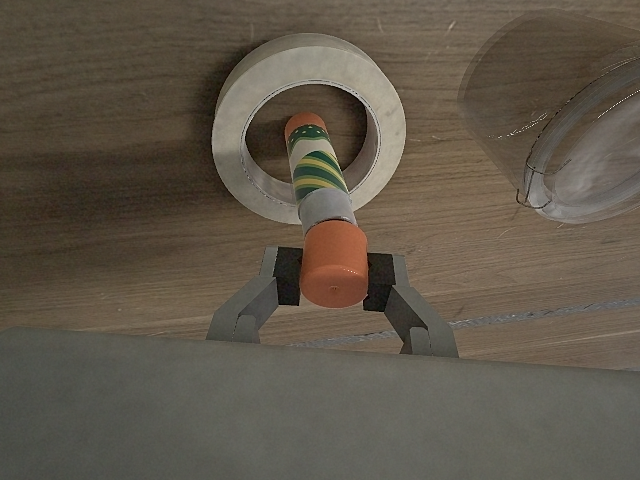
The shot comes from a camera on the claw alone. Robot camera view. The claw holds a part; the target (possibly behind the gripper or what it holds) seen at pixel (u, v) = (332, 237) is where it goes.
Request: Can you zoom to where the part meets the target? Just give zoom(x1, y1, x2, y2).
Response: zoom(240, 190, 380, 330)
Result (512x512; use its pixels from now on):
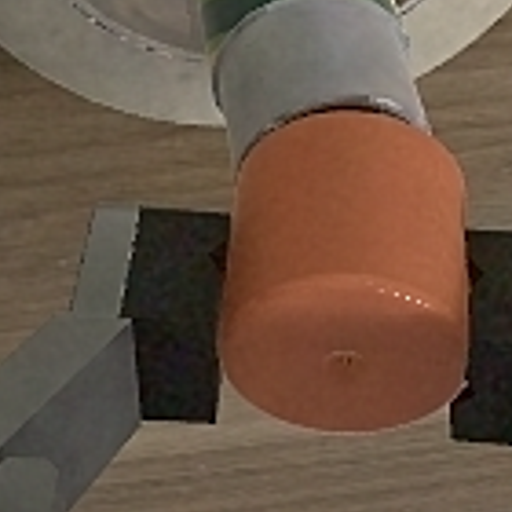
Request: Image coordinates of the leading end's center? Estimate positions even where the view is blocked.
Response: (350, 195)
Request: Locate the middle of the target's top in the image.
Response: (337, 174)
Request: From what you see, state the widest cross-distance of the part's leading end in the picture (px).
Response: 229 px
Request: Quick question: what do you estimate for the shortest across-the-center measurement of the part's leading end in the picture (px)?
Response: 159 px
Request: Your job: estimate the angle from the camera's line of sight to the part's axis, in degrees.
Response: 46°
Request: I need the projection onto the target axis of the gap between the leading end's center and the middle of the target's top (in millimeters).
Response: 5 mm
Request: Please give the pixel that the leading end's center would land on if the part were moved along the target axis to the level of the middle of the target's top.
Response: (342, 164)
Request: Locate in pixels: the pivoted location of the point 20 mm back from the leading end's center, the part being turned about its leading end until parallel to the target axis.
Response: (385, 330)
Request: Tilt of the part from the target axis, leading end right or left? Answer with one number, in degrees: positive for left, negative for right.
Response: -12
